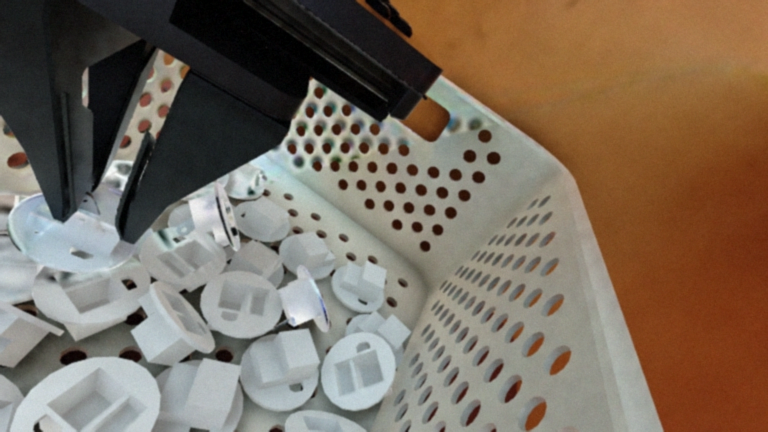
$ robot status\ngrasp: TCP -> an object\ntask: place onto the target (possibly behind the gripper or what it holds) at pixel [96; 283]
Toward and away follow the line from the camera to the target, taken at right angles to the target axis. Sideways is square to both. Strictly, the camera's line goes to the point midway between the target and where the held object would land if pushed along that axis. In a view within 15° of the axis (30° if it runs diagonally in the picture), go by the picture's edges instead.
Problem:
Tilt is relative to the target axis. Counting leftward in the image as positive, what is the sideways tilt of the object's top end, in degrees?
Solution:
-12°
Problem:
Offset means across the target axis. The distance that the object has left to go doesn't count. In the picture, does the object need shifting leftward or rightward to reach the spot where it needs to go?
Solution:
It needs shifting rightward.
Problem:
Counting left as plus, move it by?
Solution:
-6.5 mm
